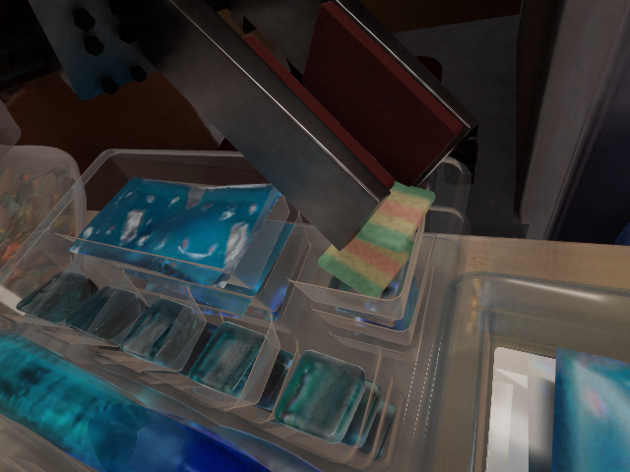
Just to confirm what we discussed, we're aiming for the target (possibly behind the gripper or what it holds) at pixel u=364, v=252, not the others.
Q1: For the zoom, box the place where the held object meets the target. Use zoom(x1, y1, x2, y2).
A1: zoom(270, 60, 560, 350)
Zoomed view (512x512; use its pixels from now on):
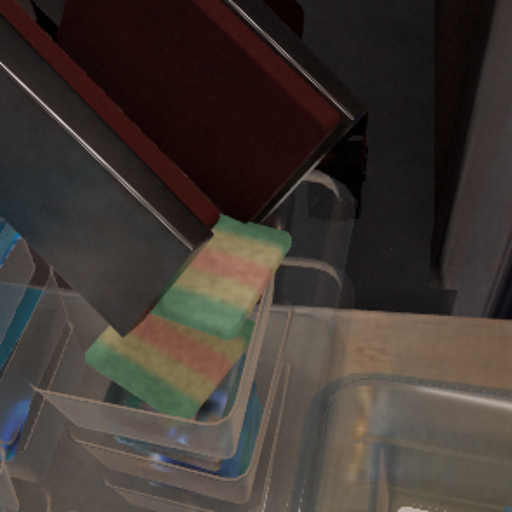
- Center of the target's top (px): [167, 339]
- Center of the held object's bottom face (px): [191, 270]
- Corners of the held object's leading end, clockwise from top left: [159, 209], [292, 246], [232, 345], [90, 293]
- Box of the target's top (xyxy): [79, 269, 260, 422]
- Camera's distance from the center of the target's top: 10.6 cm
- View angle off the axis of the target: 33.6°
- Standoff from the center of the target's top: 16 mm
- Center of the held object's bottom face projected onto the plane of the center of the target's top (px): [206, 330]
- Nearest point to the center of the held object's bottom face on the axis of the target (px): [147, 280]
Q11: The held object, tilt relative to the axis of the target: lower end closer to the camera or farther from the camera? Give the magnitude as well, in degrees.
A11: Closer, 6.3°
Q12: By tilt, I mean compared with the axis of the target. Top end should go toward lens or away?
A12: toward
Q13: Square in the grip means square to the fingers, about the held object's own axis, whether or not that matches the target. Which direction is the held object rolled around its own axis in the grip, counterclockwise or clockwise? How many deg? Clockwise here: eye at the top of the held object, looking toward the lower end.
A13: Counterclockwise, 13.4°
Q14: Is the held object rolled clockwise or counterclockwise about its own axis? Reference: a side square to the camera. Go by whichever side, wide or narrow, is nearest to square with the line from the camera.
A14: Clockwise
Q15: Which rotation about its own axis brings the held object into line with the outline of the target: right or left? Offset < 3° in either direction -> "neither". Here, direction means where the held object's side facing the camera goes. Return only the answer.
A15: Left
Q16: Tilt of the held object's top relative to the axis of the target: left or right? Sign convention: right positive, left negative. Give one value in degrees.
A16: 10.1
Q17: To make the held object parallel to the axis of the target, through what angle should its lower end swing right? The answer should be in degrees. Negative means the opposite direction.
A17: 10.1
